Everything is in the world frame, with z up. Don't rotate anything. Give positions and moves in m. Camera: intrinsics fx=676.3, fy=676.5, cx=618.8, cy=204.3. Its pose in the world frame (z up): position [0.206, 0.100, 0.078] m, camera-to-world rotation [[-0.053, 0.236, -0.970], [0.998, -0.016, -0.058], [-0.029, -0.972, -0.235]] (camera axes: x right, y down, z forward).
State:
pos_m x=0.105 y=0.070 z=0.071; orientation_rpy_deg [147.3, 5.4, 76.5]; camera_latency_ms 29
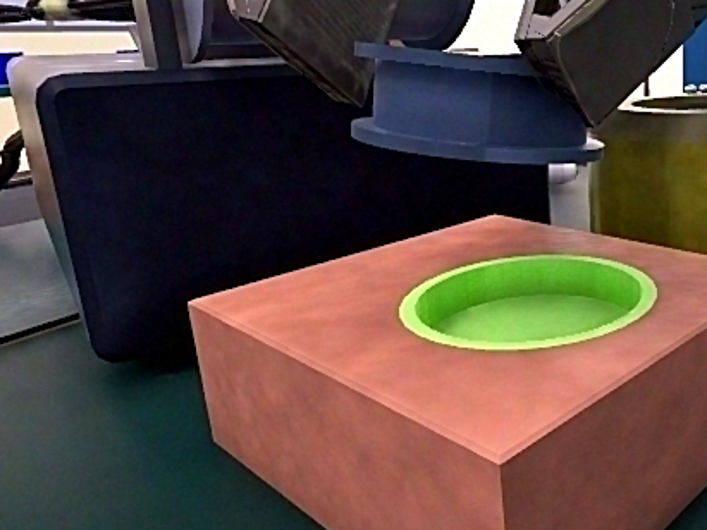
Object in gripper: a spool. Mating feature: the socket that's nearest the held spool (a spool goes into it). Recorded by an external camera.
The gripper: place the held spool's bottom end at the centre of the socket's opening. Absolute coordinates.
x=0.093 y=0.074 z=0.040
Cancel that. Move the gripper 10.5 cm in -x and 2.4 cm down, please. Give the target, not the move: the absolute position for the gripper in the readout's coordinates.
x=0.000 y=0.070 z=0.047
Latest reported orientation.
[147.3, 5.4, 76.5]
